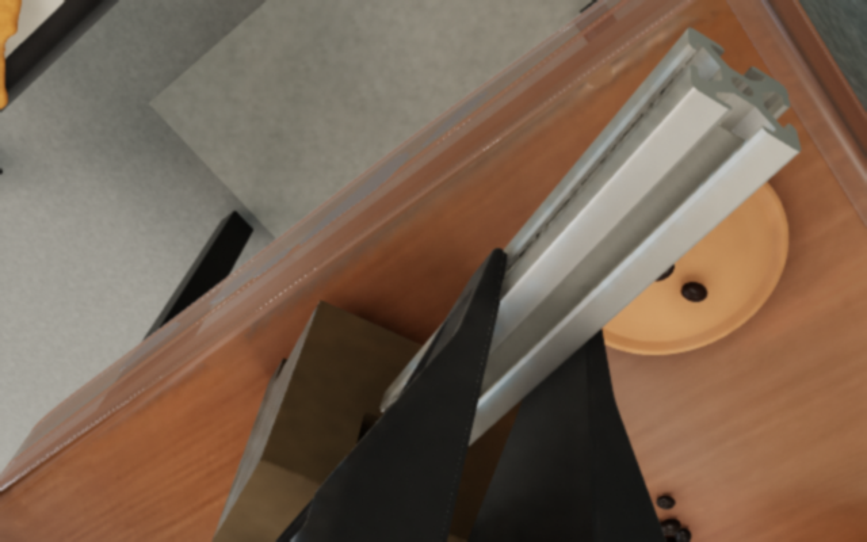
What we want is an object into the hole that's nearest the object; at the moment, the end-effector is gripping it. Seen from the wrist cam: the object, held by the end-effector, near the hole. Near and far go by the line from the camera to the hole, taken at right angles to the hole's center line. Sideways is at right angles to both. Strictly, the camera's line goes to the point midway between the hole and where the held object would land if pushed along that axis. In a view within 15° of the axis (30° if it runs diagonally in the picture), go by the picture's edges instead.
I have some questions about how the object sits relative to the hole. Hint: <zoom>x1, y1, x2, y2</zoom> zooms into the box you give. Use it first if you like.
<zoom>290, 212, 620, 542</zoom>
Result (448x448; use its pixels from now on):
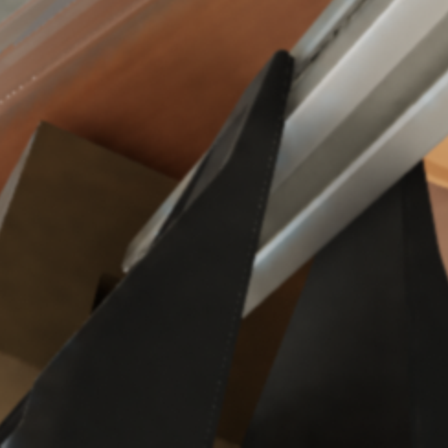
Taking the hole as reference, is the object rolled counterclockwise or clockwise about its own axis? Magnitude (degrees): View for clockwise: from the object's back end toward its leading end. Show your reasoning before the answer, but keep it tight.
Across its leading end, its midline runs from [116, 280] to [204, 322]
Matched to the hole, that would run from [116, 282] to [204, 320]
So it's rolled about 2° clockwise
Final answer: 2 deg clockwise
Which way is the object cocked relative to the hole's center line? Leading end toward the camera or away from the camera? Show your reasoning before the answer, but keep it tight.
If it were straight, the object would be seen about 42° from end-on
It's seen about 36° from end-on
Its back end leans 42 - 36 = 6° toward the camera, so its leading end points away from the camera
Final answer: Away
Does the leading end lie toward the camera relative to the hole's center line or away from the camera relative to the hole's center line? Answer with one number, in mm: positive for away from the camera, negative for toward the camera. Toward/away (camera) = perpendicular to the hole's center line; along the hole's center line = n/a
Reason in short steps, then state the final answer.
Leading end at [161, 301], hole at [138, 330]
Gap along the axis ≈ 8.3 mm
Pushed straight in, it lands at [144, 321]
Its miss has a component of 11.0 px away from the camera
Scale that way ≈ 3.61 px/mm
Offset = 11.0 / 3.61 = 3.0 mm
Final answer: 3.0
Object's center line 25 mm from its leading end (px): [213, 246]
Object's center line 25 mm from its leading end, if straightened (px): [214, 234]
